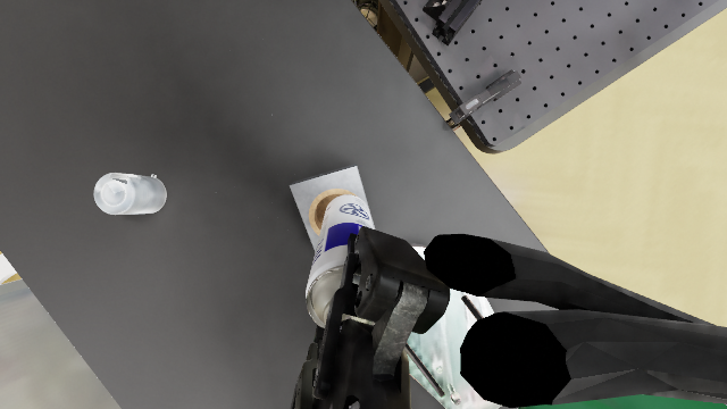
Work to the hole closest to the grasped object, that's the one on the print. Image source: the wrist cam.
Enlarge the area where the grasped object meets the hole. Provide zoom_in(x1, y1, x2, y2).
zoom_in(290, 160, 410, 280)
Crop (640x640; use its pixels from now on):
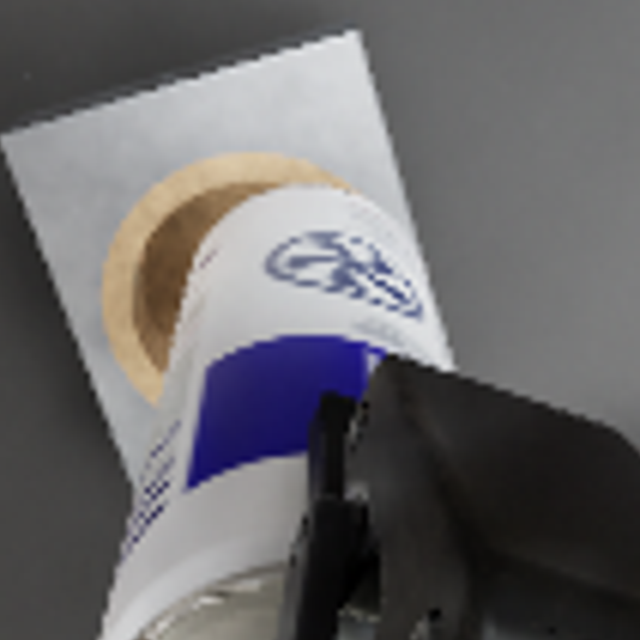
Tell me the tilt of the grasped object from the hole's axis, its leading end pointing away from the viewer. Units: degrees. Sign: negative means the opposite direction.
-1
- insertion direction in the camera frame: [-0.06, -0.30, 0.95]
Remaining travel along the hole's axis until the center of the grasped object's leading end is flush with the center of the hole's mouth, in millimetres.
Unclear from this far: probably 0 to 30 mm. A closer look would settle it.
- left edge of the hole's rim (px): (130, 294)
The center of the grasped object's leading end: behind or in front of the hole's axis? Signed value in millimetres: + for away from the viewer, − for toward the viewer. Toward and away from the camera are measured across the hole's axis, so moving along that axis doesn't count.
-5
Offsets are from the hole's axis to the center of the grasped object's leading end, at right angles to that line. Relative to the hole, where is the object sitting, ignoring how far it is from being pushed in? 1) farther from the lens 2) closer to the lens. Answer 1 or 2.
2
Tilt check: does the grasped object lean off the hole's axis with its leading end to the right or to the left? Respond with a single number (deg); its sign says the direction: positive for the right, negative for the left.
-1
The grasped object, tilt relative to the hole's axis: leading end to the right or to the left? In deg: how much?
1 degree left
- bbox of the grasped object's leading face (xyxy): [193, 183, 420, 397]
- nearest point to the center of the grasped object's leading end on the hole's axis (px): (255, 307)
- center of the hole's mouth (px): (256, 302)
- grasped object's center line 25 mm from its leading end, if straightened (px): (307, 329)
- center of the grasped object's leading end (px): (307, 293)
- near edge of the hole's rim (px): (264, 181)
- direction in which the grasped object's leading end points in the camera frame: [-0.07, -0.32, 0.95]
